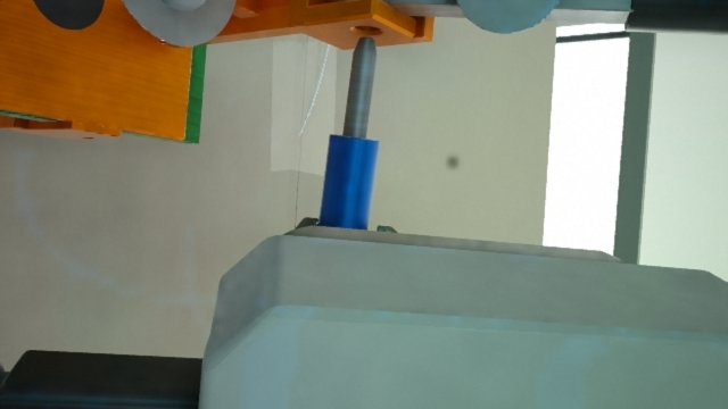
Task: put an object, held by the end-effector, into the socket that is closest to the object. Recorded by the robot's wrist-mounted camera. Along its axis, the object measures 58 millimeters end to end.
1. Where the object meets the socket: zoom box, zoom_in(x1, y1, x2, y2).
zoom_in(280, 0, 470, 190)
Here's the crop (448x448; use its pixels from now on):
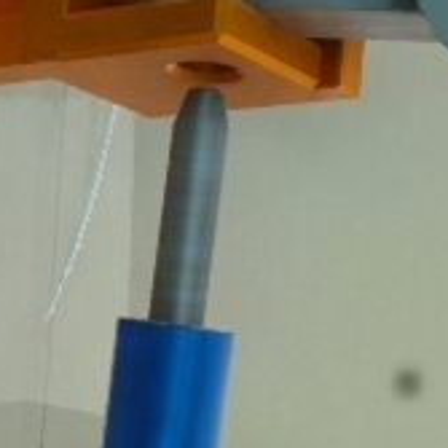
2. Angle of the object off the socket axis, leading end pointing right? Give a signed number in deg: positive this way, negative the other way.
2.4
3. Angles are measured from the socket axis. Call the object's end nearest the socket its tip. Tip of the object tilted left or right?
Right
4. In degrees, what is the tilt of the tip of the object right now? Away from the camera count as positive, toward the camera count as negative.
-6.9°
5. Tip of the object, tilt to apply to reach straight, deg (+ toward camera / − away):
-6.9°
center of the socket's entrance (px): (206, 71)
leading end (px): (206, 89)
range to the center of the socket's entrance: 17.3 cm
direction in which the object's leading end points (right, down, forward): [0.13, -0.98, -0.12]
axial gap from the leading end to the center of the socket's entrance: 0.0018 m
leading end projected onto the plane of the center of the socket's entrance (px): (208, 72)
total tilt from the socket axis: 7.3 degrees
